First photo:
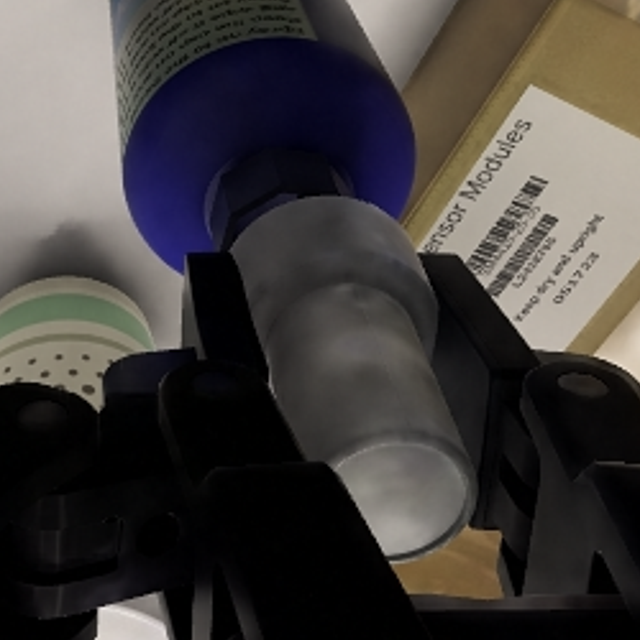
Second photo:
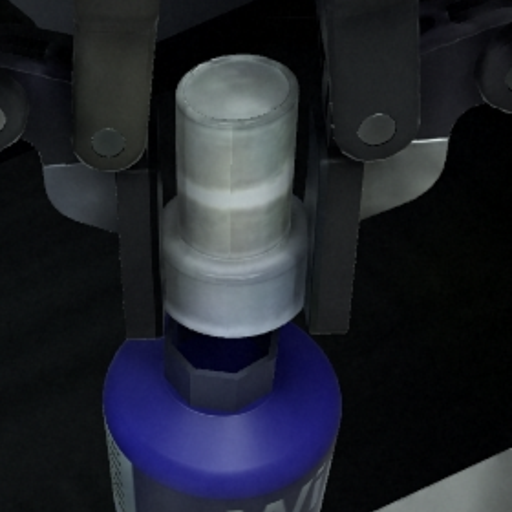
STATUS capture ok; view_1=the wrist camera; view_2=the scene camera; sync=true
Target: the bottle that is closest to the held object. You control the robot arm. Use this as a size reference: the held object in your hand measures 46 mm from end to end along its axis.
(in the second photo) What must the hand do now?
Swing the held object's back end 4° towards the camera, pivoting on its leading end. Shift the held object 1 mm left and 3 mm towards the camera. Then slide it straight on.
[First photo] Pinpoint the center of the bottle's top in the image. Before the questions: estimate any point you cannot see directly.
[292, 247]
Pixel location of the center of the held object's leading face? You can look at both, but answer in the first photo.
[318, 282]
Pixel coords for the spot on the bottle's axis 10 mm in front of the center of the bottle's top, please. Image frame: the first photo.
[303, 286]
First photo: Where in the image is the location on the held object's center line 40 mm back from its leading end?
[381, 468]
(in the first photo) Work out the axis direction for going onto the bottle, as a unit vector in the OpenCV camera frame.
[-0.03, -0.50, 0.86]
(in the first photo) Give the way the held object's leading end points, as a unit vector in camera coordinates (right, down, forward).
[-0.01, -0.44, 0.90]
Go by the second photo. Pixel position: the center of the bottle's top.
[222, 333]
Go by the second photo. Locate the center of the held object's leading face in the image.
[231, 282]
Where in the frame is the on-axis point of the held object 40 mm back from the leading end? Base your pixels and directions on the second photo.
[235, 113]
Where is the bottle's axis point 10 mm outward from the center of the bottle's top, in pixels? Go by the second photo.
[223, 302]
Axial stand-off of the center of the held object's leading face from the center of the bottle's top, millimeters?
13 mm
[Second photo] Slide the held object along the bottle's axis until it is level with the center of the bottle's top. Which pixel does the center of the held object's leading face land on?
[229, 322]
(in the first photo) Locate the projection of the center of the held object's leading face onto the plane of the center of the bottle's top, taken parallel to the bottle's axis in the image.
[302, 233]
